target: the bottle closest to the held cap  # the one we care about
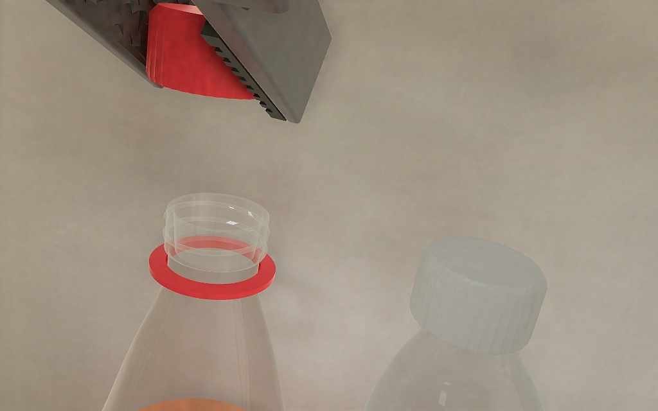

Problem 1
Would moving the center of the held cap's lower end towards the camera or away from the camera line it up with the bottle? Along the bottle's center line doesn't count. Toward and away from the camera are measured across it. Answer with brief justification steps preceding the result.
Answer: Bottom at (212, 84), bottle at (219, 211)
Gap along the axis ≈ 30.3 mm
Pushed straight on, it lands at (201, 203)
Its miss has a component of 6.5 px away from the camera
Scale that way ≈ 1.5 px/mm
Offset = 6.5 / 1.5 = 4.3 mm
So: Towards
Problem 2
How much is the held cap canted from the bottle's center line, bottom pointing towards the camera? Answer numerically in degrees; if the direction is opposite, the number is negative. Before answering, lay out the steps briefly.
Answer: If it were straight, the held cap would be seen about 79° from end-on
It's seen about 80° from end-on
Its tail end leans 80 - 79 = 1° away from the camera, so its bottom points towards the camera
So: 1
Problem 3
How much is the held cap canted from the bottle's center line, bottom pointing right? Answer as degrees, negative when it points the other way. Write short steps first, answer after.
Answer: Bottom at (212, 84)
10 mm back along its center line: (216, 41)
If it were straight, that would be at (216, 41)
The difference has a component of 0.1 px right
At about 4.44 px/mm, that's 0.1 / 4.44 = 0.0 mm
Its tail end leans asin(0.0 / 10) = 0° that way
So: 0
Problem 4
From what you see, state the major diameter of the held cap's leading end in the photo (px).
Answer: 132
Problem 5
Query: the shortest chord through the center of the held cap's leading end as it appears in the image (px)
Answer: 23
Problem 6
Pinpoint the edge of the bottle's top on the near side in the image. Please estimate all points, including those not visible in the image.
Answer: (217, 232)
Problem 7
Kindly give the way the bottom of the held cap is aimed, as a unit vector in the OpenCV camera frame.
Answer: [-0.16, 0.93, 0.34]
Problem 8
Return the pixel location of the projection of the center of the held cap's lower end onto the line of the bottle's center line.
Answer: (232, 90)
